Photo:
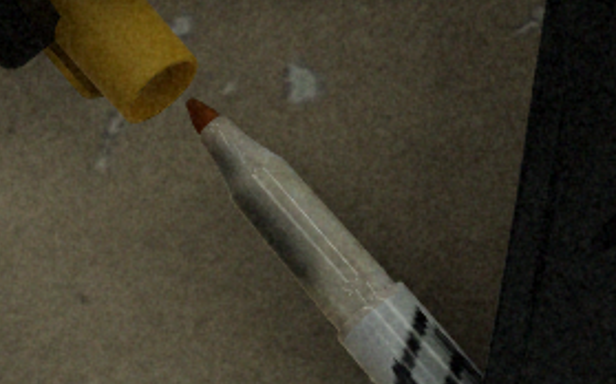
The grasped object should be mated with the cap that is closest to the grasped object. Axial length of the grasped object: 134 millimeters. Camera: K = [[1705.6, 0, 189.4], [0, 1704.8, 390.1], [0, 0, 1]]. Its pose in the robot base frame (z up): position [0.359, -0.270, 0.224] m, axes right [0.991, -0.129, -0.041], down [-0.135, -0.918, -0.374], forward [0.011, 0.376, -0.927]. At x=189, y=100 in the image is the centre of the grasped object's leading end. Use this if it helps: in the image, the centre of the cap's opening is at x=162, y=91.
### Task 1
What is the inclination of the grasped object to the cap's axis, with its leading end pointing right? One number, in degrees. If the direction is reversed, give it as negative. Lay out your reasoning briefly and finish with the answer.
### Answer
Leading end at x=189, y=100
30 mm back along its center line: x=349, y=286
If it were straight, that would be at x=350, y=285
The difference has a component of 1.0 px left
At about 8.68 px/mm, that's 1.0 / 8.68 = 0.1 mm
Its rear end leans asin(0.1 / 30) = 0° that way
=> 0
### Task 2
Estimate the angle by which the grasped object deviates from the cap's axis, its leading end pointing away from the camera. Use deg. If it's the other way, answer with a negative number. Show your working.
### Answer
Leading end at x=189, y=100
30 mm back along its center line: x=349, y=286
If it were straight, that would be at x=350, y=285
The difference has a component of 0.4 px closer to the camera
At about 1.72 px/mm, that's 0.4 / 1.72 = 0.2 mm
Its rear end leans asin(0.2 / 30) = 0° that way
=> 0
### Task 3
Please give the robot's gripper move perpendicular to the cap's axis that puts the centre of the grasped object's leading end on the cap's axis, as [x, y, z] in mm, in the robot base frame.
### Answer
[-2.7, -2.3, 5.4]
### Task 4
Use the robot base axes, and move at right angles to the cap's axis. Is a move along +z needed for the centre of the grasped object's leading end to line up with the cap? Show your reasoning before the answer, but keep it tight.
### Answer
Move right ≈ -1.7 mm, along [0.83, 0.46, 0.31]
Move farther from the camera ≈ -6.2 mm, along [0.21, 0.25, -0.94]
z: -1.7 × 0.31 + -6.2 × -0.94 = 5.3 mm
=> yes
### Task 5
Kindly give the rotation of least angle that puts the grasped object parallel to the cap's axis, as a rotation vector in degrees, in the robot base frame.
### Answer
[0, 0, 0]
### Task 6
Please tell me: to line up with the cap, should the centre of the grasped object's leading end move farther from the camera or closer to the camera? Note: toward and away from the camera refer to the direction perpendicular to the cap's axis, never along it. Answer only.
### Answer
closer
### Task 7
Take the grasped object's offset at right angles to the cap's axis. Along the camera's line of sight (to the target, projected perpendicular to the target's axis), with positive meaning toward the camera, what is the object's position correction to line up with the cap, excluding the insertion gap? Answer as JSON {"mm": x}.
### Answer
{"mm": 6.2}
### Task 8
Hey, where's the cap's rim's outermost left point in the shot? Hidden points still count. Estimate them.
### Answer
x=132, y=118
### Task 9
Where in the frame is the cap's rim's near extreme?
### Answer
x=152, y=80
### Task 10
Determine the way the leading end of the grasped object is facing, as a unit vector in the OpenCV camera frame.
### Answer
[-0.62, -0.75, 0.22]
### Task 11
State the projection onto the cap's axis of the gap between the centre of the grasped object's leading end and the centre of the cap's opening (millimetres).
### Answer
0.8
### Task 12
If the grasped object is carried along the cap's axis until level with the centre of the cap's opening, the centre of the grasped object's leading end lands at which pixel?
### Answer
x=184, y=95
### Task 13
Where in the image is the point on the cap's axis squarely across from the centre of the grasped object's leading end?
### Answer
x=166, y=96
